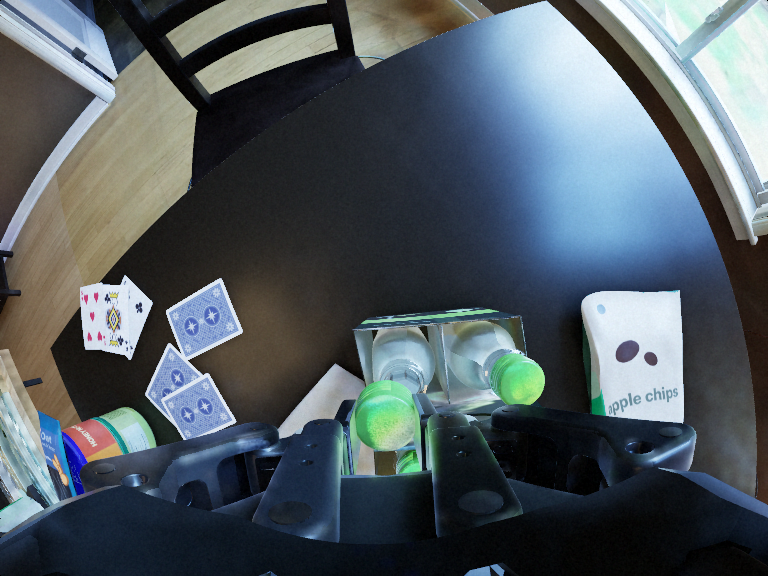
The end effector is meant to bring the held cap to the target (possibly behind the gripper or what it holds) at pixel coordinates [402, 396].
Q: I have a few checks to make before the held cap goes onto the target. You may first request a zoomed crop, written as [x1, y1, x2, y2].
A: [300, 340, 450, 490]
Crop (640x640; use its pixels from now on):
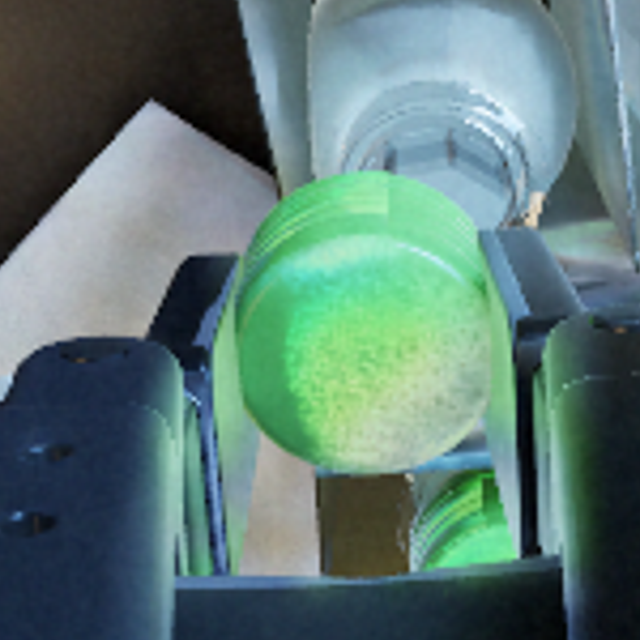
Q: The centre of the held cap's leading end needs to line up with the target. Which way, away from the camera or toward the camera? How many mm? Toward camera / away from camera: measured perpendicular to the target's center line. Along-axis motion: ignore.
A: 0.0 mm
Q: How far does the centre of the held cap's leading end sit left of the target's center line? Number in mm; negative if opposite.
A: +7.4
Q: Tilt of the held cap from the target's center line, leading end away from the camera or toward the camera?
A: toward
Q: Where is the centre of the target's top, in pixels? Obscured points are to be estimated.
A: (437, 241)
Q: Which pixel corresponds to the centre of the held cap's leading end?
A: (367, 288)
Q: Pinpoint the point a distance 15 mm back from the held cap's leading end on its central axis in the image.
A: (365, 350)
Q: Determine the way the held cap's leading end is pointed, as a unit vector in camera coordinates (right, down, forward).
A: [0.02, -0.04, 1.00]
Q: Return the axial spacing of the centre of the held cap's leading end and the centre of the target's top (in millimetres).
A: 15.9 mm
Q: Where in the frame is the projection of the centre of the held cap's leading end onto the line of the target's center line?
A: (440, 289)
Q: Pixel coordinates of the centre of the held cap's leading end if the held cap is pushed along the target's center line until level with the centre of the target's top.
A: (371, 241)
